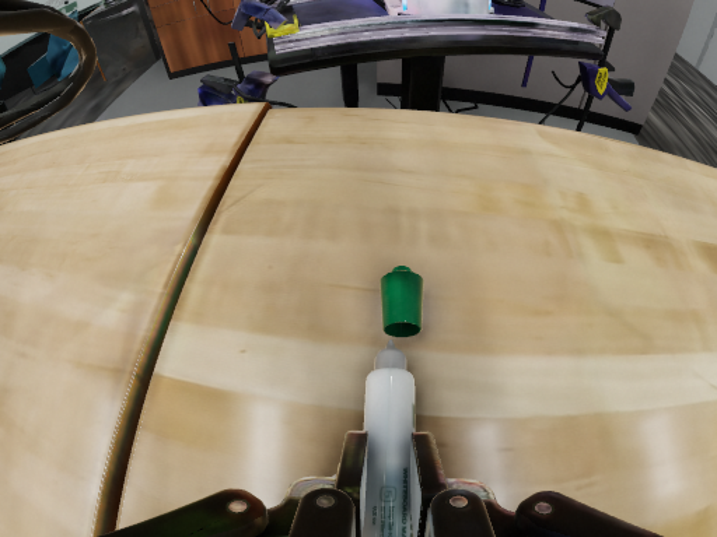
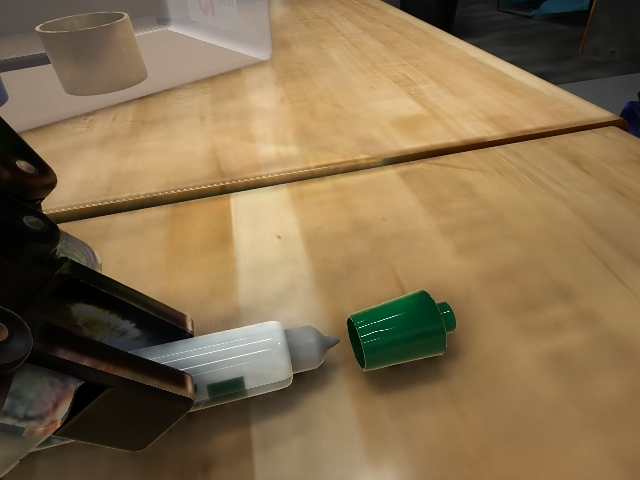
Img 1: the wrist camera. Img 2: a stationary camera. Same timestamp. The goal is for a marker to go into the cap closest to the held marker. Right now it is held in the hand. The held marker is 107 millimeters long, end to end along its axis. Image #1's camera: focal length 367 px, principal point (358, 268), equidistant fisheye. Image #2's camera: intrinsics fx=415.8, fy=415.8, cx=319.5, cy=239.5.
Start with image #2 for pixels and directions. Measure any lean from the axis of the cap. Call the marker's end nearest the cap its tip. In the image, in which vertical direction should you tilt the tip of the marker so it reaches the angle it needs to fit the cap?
Up
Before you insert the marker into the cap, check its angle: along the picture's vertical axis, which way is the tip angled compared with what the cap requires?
Down
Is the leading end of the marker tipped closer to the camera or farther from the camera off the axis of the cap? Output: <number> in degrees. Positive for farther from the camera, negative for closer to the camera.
4
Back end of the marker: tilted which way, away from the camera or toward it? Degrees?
Toward the camera, 4°
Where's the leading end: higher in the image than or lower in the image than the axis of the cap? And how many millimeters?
Higher, 2.0 mm
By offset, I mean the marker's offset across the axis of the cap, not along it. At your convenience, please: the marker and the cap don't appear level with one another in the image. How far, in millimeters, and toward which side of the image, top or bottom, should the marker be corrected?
Toward the bottom, 2.0 mm
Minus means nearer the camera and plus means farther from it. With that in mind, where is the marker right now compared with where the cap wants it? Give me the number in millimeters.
+4.4 mm
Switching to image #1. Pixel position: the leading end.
(390, 340)
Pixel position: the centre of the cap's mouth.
(402, 330)
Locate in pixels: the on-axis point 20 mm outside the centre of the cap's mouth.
(401, 379)
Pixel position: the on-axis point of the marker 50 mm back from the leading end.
(388, 470)
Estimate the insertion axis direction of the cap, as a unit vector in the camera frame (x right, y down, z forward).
[0.05, -0.83, 0.56]
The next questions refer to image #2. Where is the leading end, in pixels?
(339, 339)
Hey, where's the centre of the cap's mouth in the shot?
(355, 342)
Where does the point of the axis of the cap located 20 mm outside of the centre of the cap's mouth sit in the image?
(282, 364)
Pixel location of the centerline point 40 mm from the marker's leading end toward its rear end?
(189, 374)
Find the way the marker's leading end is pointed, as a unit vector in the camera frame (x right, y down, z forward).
[0.96, -0.16, 0.23]
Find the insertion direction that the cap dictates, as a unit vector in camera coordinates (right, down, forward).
[0.96, -0.23, 0.17]
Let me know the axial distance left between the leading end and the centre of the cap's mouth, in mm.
3.3 mm
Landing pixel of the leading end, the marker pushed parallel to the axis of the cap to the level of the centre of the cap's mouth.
(350, 336)
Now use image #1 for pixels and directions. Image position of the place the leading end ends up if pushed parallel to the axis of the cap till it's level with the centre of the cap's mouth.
(390, 332)
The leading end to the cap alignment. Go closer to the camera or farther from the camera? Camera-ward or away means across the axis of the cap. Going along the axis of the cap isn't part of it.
Closer
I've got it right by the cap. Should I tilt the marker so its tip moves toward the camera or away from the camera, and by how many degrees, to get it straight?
Tip toward the camera, 5°
